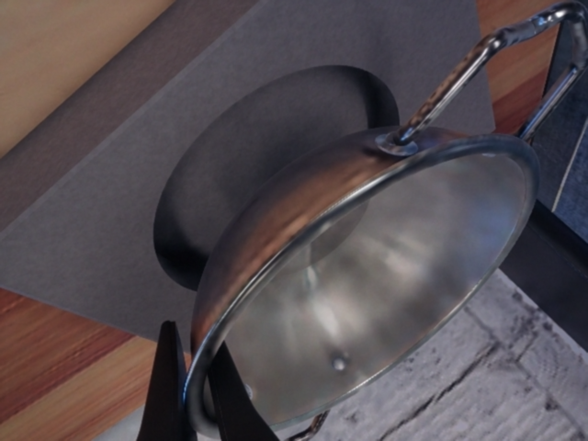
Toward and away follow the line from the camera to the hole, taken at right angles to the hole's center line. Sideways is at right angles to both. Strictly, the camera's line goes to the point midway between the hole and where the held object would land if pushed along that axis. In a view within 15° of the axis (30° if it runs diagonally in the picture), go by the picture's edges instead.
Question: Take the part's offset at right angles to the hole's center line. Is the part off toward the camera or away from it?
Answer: toward
